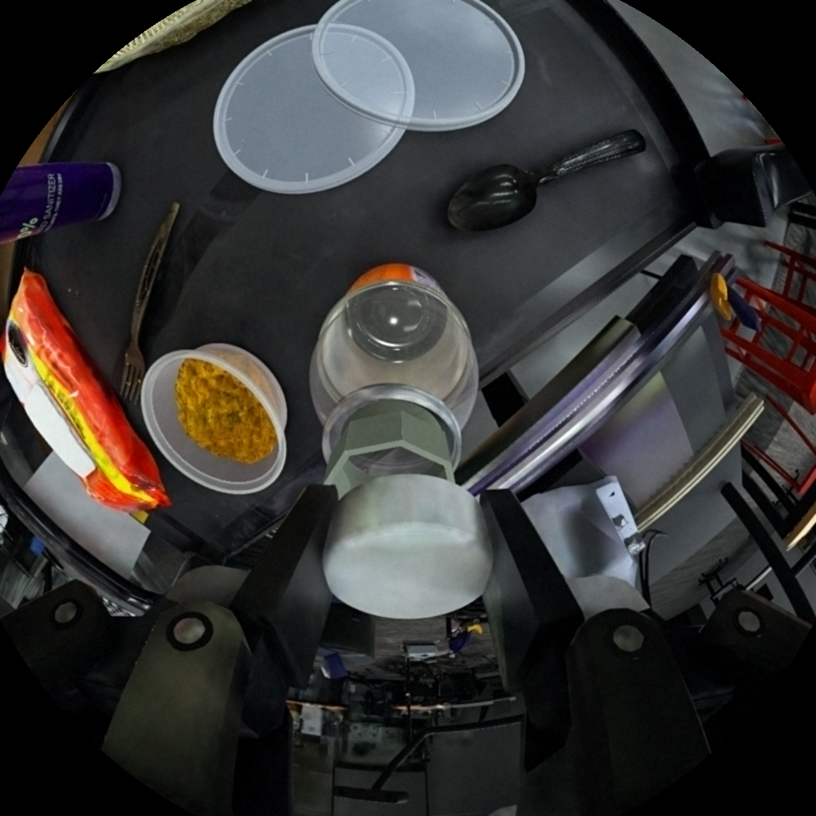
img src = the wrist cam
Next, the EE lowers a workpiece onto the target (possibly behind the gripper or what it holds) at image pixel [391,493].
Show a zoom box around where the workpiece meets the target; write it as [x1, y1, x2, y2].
[230, 380, 530, 680]
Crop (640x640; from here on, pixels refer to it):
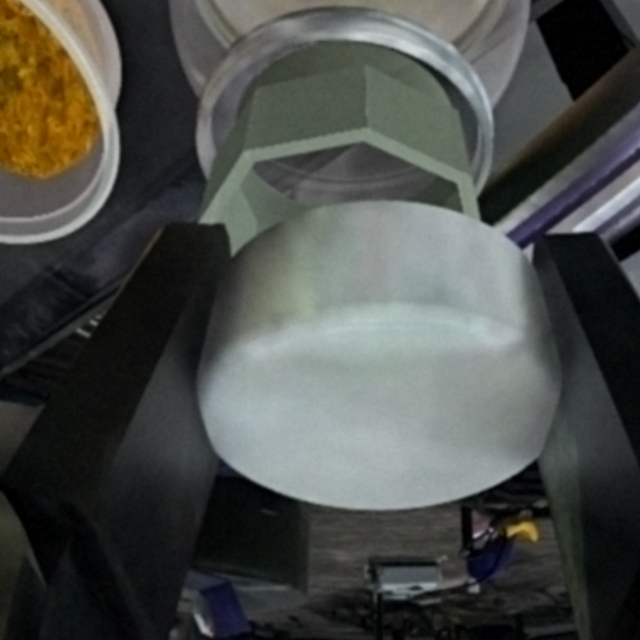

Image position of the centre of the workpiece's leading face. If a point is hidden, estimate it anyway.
(379, 326)

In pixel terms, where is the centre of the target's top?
(344, 242)

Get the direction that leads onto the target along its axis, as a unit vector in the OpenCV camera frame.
[-0.02, -0.53, 0.85]

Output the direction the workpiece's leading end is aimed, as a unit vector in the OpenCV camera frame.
[-0.01, -0.46, 0.89]

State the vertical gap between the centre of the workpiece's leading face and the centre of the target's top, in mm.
4.2 mm

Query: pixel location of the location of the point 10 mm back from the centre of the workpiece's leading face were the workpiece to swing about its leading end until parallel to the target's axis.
(381, 409)

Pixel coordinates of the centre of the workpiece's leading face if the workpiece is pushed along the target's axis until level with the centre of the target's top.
(378, 295)

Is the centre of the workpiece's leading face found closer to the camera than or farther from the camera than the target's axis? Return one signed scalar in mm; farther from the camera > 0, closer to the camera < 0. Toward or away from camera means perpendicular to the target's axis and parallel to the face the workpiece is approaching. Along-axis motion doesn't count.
8.6

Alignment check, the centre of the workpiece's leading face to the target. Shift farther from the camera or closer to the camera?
Closer

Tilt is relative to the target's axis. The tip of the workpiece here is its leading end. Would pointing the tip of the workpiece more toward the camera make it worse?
No

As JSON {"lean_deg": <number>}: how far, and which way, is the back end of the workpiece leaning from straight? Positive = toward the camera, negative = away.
{"lean_deg": 5}
